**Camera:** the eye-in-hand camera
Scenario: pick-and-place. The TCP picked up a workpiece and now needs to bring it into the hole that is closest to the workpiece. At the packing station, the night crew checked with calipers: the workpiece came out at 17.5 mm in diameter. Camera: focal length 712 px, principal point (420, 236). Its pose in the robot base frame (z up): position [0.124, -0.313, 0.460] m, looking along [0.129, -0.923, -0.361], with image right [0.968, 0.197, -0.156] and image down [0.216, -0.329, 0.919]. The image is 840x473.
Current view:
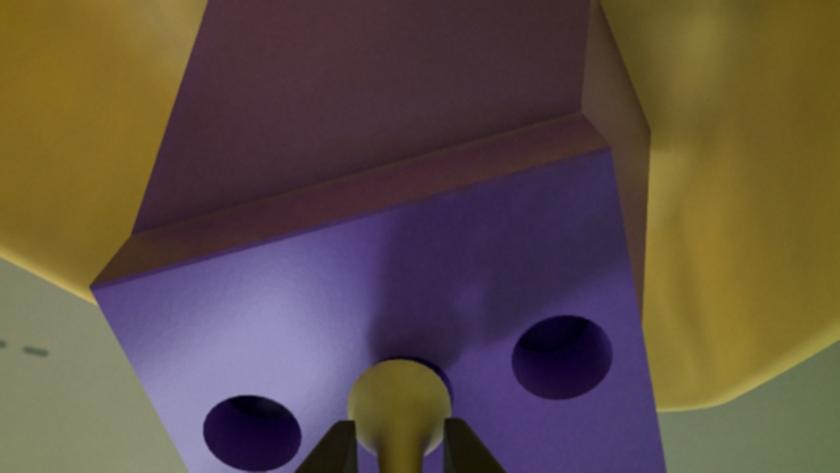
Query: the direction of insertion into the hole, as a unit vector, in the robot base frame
[0.00, -0.71, -0.71]
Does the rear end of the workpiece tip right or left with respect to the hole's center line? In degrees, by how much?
0°
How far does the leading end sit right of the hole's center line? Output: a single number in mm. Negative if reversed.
-1
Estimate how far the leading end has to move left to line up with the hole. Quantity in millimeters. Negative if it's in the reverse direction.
-1
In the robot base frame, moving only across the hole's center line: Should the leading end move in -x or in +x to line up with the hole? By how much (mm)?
2 mm +x
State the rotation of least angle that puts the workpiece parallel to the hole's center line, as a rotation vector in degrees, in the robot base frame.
[2, 1, -1]
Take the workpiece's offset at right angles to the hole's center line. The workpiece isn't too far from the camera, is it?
No, it isn't.
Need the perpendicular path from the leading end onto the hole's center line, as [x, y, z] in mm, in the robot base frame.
[2.3, -3.7, 3.7]
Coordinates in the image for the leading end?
(399, 402)
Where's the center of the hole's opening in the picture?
(404, 397)
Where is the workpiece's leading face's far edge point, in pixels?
(399, 444)
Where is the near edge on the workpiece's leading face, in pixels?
(398, 358)
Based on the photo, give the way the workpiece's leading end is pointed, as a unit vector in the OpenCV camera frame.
[-0.02, -0.38, 0.93]
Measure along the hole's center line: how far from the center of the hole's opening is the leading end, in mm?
9 mm
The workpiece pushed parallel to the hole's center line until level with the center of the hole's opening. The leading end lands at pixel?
(399, 372)
